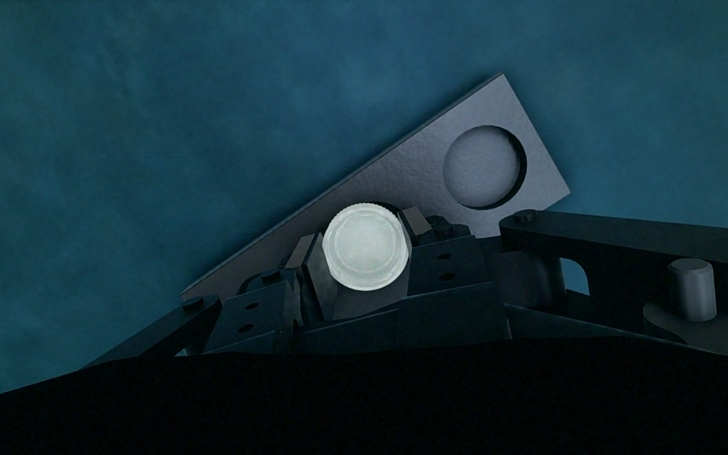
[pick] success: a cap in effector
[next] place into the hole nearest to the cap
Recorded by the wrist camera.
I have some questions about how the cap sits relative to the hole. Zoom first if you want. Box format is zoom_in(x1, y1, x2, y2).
zoom_in(250, 160, 450, 360)
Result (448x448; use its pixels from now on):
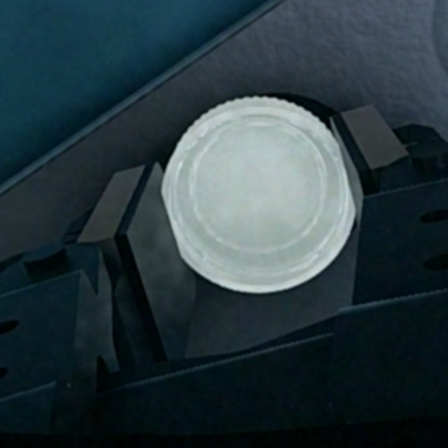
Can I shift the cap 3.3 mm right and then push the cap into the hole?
Yes. It's already straight, so go ahead.
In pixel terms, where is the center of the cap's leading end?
(258, 182)
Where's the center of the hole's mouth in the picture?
(278, 182)
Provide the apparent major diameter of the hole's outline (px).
183
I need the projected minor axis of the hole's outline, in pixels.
174
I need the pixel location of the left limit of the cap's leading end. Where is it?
(169, 188)
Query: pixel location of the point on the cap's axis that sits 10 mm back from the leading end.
(258, 200)
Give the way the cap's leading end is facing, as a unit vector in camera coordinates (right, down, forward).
[-0.01, -0.24, 0.97]
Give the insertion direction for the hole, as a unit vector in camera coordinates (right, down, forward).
[-0.01, -0.25, 0.97]
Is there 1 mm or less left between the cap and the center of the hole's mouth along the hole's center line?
yes
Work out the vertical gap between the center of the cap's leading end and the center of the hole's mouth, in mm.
0.7
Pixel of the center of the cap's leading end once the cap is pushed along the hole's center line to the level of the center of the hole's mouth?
(258, 181)
